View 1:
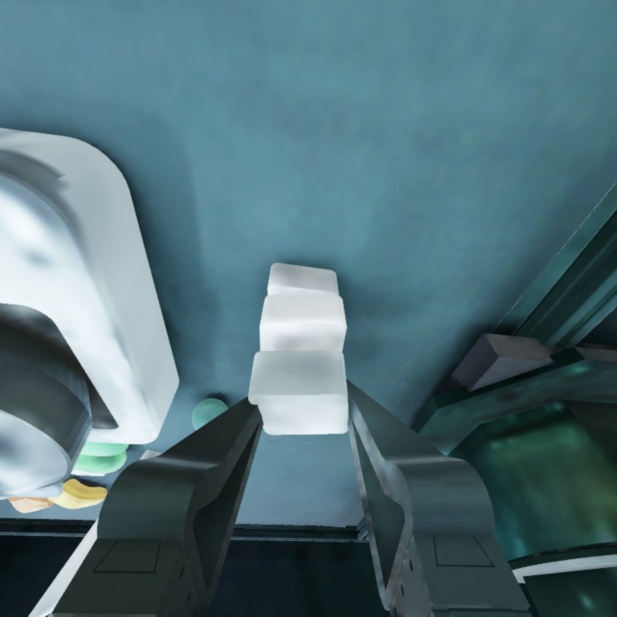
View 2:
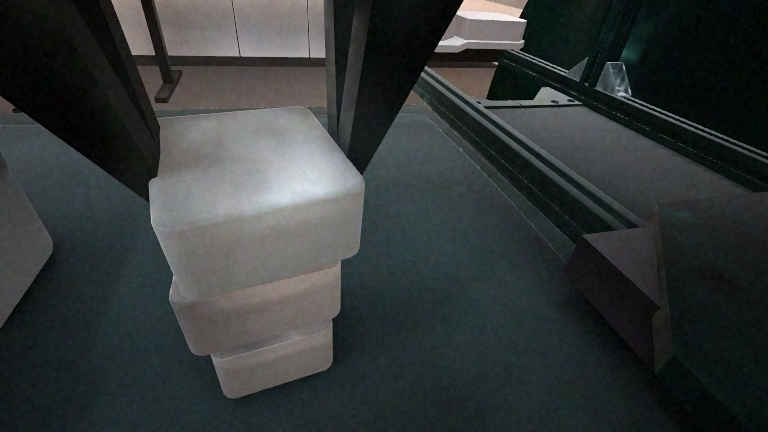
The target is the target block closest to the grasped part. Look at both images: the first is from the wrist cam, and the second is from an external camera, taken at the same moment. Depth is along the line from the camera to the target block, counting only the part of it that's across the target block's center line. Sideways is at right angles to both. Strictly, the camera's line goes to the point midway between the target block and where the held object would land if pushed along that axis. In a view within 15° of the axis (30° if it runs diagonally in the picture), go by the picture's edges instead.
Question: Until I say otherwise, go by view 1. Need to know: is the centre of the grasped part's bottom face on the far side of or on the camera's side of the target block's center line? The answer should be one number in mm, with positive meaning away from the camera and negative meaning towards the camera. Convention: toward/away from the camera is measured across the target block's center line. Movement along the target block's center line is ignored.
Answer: 5

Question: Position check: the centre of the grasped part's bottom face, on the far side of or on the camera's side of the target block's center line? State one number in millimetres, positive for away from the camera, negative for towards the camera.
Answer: 5

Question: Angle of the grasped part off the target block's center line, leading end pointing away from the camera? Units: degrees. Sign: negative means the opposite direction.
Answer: -6

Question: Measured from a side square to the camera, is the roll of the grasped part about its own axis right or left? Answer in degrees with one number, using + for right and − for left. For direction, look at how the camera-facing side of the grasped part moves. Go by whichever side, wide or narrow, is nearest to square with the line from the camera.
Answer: -6

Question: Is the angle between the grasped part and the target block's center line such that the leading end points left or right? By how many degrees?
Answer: right, 1 deg

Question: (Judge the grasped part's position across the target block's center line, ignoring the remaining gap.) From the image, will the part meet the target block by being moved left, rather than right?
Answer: Yes

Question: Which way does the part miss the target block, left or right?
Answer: right

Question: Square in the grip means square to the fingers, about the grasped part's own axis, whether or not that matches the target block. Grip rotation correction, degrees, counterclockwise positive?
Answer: -6°

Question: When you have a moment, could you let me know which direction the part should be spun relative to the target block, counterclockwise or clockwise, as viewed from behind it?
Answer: Clockwise

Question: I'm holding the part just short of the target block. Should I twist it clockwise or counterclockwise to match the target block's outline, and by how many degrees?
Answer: Clockwise, 6 degrees.
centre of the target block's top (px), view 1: [300, 353]
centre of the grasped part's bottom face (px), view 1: [303, 373]
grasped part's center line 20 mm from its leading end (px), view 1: [302, 413]
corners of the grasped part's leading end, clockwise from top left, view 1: [253, 350], [345, 346], [344, 391], [270, 394]
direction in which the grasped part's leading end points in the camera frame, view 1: [0.01, -0.72, 0.69]
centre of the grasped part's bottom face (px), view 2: [261, 221]
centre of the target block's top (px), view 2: [256, 233]
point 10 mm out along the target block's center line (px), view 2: [251, 204]
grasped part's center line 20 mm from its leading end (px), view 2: [250, 155]
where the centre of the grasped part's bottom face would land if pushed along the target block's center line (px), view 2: [265, 244]
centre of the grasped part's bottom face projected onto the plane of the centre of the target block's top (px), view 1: [303, 360]
